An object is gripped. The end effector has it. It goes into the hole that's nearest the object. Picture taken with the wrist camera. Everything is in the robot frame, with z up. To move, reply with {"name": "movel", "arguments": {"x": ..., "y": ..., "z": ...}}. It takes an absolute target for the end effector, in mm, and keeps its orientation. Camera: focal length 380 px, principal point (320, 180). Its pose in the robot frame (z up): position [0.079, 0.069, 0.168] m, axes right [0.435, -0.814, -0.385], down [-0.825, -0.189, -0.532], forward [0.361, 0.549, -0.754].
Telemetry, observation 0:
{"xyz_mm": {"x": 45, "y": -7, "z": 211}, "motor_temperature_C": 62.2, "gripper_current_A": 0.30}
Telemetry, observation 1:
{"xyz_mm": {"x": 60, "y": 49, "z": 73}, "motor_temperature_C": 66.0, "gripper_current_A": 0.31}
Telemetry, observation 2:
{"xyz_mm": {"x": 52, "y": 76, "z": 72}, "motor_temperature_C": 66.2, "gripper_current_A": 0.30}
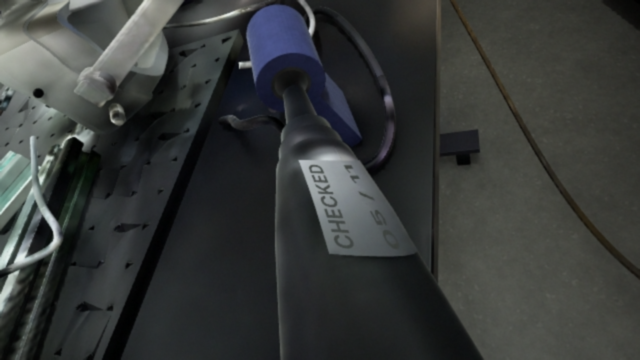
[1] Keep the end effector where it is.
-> {"name": "movel", "arguments": {"x": 52, "y": 76, "z": 72}}

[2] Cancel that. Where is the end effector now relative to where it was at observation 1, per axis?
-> {"x": -8, "y": 27, "z": -1}
